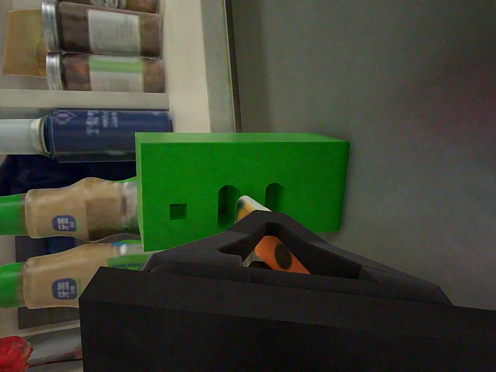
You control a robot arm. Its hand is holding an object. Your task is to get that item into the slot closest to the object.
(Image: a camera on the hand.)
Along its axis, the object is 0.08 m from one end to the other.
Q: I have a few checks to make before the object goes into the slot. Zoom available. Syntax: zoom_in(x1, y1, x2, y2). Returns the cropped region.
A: zoom_in(200, 150, 320, 270)
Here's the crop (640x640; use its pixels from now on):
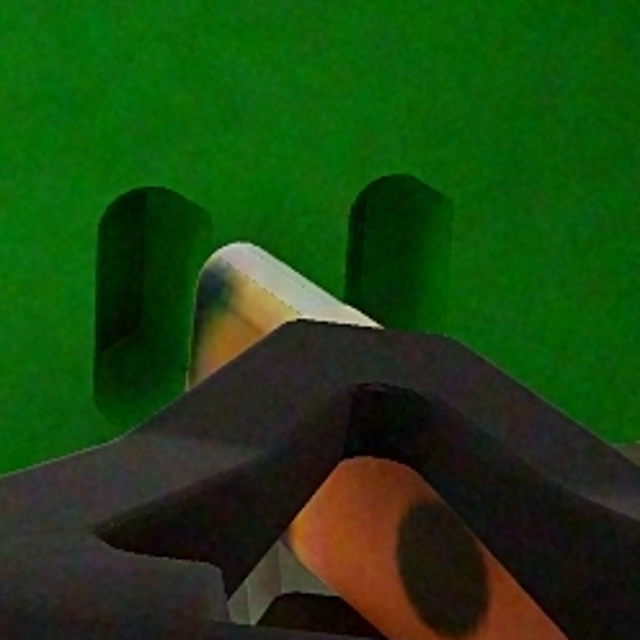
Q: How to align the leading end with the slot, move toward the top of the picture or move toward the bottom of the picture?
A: Down
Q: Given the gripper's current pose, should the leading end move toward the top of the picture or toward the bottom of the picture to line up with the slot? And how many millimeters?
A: 0.8 mm down
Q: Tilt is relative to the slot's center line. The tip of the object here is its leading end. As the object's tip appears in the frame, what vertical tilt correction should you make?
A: Tip tilted down
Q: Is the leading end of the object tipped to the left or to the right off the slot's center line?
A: Left
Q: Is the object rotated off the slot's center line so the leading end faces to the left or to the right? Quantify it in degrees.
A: 14 degrees left
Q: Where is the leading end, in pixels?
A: (226, 350)
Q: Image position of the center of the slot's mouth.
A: (153, 309)
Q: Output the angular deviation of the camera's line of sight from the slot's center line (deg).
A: 26
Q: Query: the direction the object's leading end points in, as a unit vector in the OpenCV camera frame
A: [-0.56, -0.36, 0.75]
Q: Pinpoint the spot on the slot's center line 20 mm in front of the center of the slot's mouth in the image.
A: (221, 381)
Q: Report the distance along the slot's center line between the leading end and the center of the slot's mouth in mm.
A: 15.2 mm
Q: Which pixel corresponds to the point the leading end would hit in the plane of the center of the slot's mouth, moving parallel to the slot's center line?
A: (174, 298)
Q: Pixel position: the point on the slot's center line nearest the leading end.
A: (203, 362)
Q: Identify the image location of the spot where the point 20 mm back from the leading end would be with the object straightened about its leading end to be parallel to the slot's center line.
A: (309, 433)
